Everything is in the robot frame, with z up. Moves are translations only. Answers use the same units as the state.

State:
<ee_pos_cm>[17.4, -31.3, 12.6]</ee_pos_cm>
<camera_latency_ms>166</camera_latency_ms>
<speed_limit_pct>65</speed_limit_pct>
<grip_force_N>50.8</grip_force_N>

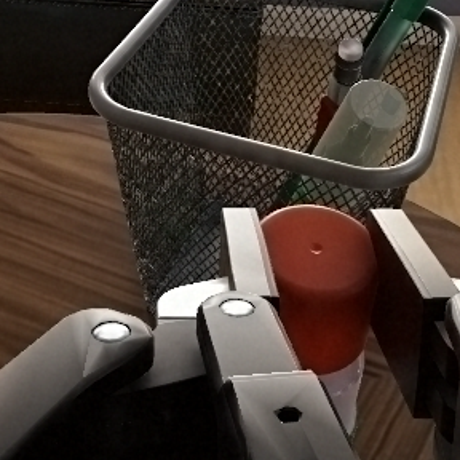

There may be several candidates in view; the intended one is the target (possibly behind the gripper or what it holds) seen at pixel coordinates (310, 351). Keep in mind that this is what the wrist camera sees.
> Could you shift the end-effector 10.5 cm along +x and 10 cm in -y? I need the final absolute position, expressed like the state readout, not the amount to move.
[27.9, -41.3, 12.6]
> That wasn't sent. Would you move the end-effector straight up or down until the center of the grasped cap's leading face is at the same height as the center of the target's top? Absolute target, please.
[17.4, -31.3, 11.3]
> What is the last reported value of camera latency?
166 ms
